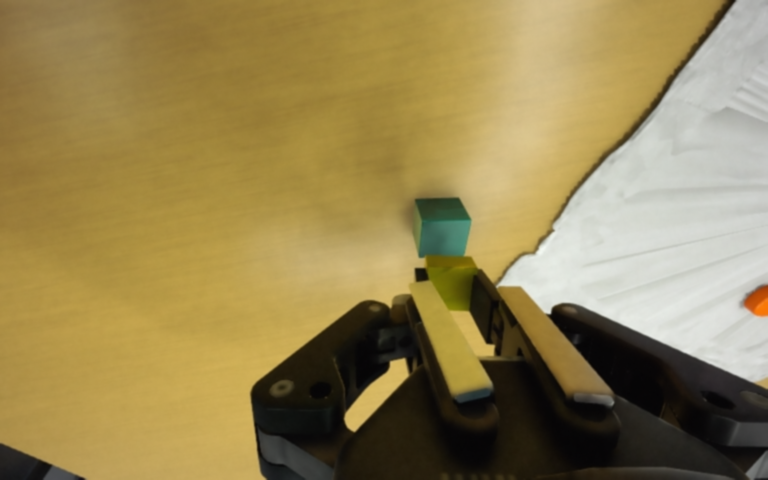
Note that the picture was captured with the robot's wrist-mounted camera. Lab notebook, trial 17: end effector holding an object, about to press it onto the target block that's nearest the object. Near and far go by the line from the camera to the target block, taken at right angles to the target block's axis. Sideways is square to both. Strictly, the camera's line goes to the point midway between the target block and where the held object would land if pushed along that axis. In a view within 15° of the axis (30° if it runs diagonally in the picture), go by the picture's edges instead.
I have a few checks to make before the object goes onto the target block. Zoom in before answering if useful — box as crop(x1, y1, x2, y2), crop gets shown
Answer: crop(380, 190, 510, 320)
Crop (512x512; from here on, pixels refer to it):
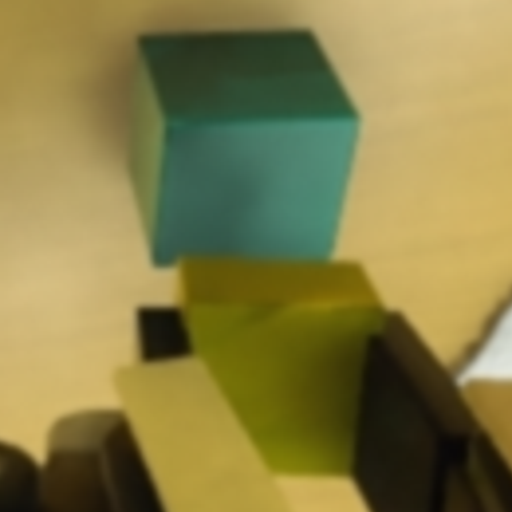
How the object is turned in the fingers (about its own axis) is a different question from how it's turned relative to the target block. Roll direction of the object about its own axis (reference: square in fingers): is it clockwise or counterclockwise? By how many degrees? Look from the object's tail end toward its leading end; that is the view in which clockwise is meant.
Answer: Clockwise, 1°
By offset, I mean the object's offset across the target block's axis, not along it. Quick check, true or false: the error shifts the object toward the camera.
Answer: False
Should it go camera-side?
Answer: Yes.
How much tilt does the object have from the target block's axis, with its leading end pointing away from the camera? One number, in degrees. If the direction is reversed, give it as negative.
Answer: 17
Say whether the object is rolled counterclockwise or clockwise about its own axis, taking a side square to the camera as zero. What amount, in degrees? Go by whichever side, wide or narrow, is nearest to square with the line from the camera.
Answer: Clockwise, 20°
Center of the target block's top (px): (253, 196)
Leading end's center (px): (261, 340)
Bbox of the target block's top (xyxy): [151, 116, 364, 270]
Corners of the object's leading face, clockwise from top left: (177, 254), (361, 260), (340, 422), (165, 415)
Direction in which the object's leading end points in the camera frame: [0.04, -0.36, 0.93]
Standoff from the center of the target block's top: 20.6 mm
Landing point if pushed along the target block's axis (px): (229, 250)
